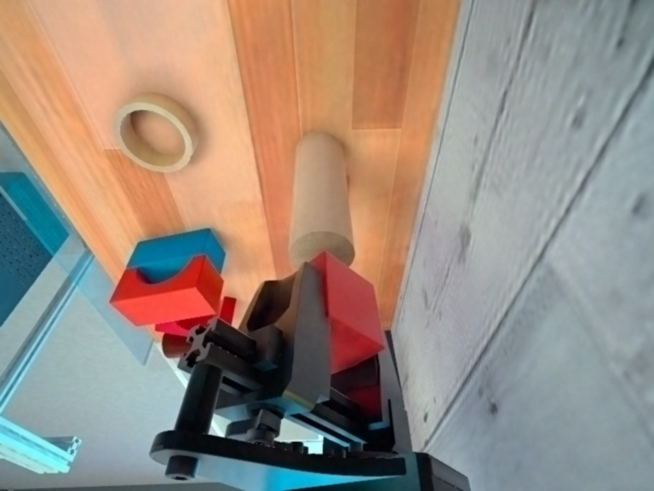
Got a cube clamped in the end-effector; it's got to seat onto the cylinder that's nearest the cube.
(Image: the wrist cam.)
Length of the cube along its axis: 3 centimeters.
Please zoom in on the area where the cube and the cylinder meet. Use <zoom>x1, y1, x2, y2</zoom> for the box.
<zoom>260, 200, 420, 360</zoom>
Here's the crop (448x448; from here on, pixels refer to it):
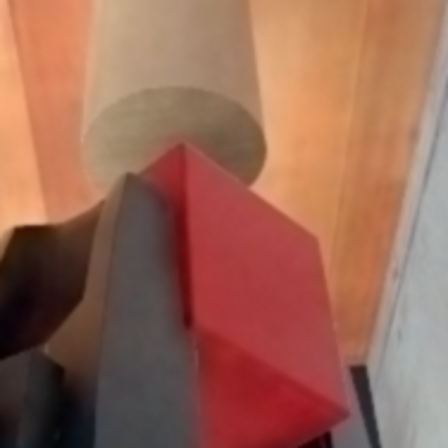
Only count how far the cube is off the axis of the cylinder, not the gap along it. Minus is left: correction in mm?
-0.7 mm
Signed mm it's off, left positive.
-0.7 mm
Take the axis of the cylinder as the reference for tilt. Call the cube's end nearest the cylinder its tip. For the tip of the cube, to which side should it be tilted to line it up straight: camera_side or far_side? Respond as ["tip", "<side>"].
["tip", "camera_side"]
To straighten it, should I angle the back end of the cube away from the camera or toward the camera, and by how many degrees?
Away from the camera, 2 degrees
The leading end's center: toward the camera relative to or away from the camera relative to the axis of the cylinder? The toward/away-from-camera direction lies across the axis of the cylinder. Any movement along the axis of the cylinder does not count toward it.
away
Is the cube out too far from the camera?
Yes
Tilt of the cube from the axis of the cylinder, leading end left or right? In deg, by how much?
1° left
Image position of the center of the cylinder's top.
[173, 155]
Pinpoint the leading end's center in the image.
[180, 240]
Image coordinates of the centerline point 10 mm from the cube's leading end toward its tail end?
[183, 294]
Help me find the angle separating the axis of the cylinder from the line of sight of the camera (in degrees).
46
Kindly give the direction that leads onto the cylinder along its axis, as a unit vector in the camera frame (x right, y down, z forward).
[-0.03, -0.70, 0.71]
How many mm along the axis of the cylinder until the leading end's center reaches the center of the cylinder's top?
14.0 mm
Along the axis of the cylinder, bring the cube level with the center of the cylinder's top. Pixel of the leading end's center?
[178, 171]
